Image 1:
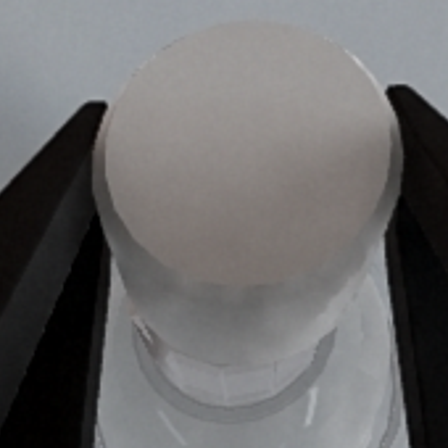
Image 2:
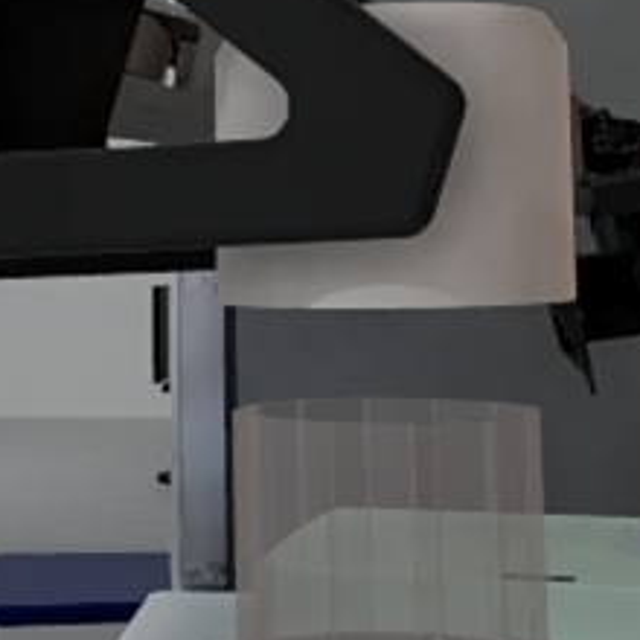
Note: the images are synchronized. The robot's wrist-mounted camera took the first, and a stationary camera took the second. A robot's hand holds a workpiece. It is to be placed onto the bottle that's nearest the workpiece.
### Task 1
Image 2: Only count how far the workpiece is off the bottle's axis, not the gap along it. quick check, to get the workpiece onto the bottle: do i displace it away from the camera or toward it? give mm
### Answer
away from the camera, 3 mm
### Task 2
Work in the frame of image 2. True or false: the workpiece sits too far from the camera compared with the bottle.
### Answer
False
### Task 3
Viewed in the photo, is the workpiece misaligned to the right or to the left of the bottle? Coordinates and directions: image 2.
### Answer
Right
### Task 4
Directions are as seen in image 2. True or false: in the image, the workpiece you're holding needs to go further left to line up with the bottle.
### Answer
True
